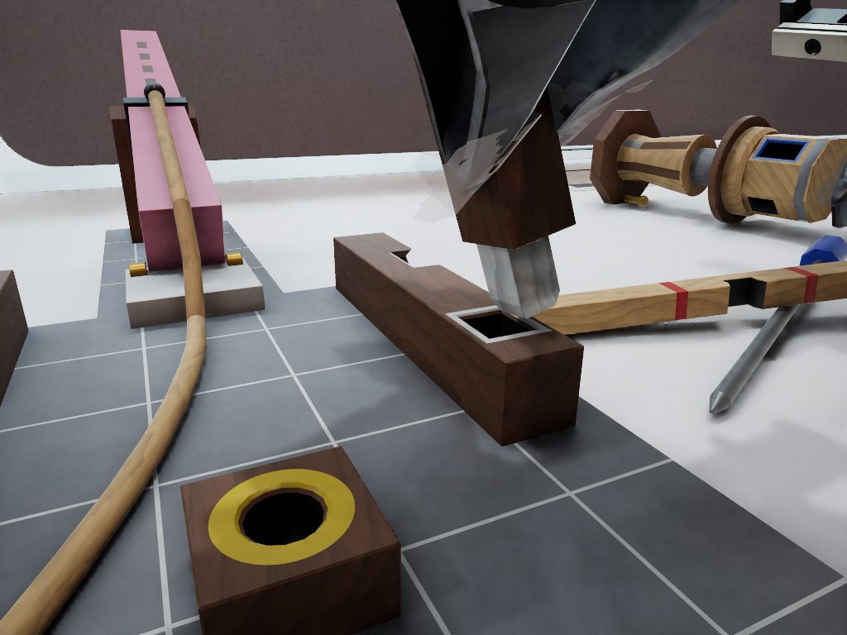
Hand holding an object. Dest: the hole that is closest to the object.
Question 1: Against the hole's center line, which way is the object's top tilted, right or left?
Left
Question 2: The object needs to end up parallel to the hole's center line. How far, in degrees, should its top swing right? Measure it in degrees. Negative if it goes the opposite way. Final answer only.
+16
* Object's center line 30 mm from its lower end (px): (494, 168)
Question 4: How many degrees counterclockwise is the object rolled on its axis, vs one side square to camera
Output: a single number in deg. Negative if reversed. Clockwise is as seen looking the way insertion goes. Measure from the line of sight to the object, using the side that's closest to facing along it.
+31
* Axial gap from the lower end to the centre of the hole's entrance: 3.3 mm
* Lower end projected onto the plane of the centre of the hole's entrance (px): (526, 322)
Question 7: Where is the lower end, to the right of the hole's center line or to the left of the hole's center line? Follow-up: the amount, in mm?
Right, 6.3 mm
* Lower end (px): (527, 308)
